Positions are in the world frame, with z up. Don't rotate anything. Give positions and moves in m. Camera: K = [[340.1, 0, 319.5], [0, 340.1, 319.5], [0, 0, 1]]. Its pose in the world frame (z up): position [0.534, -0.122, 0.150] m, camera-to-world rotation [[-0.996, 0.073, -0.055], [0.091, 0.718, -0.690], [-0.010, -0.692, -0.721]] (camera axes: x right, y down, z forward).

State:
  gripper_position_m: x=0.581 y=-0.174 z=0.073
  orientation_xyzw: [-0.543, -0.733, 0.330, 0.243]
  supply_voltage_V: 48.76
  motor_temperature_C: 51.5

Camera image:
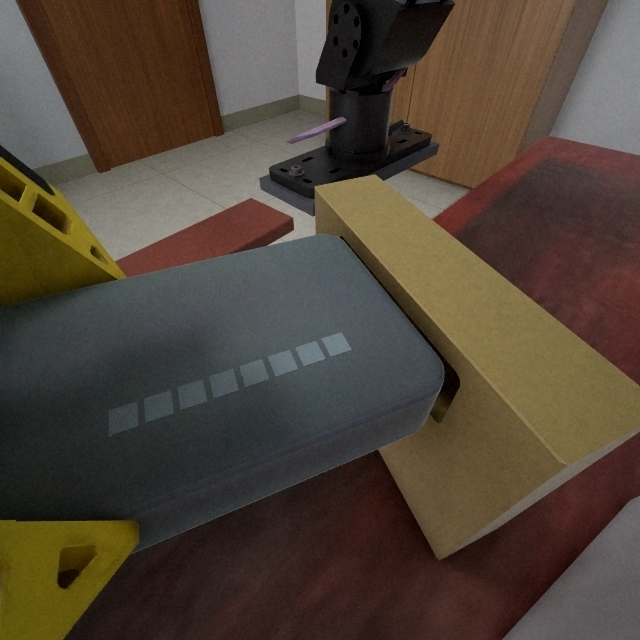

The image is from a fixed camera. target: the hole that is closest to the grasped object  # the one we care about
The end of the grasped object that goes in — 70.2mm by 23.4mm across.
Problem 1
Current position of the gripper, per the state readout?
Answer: x=0.581 y=-0.174 z=0.073
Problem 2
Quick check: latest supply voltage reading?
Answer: 48.76 V
